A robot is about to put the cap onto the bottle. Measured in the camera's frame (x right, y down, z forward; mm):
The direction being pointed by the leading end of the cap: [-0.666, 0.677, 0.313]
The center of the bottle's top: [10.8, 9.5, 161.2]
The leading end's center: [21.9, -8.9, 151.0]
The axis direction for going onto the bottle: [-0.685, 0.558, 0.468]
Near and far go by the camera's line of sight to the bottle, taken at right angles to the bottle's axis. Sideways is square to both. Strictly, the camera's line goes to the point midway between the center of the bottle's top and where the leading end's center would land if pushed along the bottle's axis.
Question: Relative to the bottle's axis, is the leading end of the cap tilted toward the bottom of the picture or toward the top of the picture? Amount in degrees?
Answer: down, 7 deg
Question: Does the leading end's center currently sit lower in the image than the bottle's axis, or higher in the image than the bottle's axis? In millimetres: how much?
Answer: higher, 7.2 mm
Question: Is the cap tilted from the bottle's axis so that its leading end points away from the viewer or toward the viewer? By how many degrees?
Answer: toward, 9 deg
